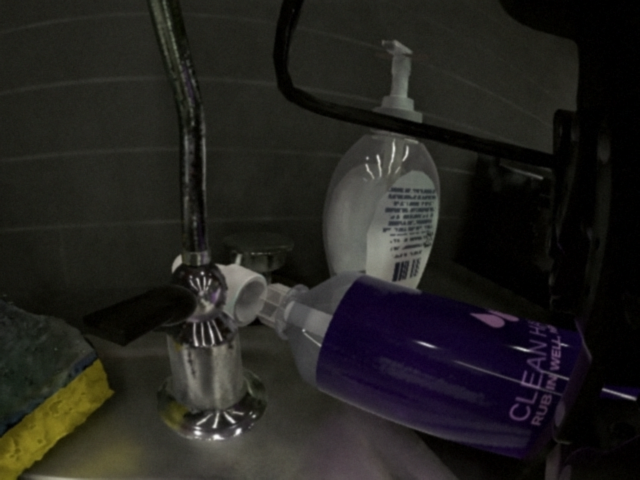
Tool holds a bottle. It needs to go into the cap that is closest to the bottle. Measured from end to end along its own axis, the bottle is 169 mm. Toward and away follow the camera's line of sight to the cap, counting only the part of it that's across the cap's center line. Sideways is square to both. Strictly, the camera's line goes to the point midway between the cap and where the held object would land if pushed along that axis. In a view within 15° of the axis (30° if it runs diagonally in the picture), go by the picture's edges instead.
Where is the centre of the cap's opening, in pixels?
(250,301)
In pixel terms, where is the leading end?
(269,302)
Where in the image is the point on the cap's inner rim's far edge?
(261,306)
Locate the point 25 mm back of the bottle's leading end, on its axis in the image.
(319,323)
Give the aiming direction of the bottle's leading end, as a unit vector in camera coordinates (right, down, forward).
[-0.86, -0.23, 0.46]
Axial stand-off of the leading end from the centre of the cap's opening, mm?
9.5 mm
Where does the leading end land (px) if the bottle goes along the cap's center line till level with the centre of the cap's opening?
(253,295)
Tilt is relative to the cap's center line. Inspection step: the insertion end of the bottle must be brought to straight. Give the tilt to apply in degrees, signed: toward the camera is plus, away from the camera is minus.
2.0°
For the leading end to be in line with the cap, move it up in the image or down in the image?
down
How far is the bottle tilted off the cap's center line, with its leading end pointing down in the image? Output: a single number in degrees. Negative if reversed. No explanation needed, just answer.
+0.9
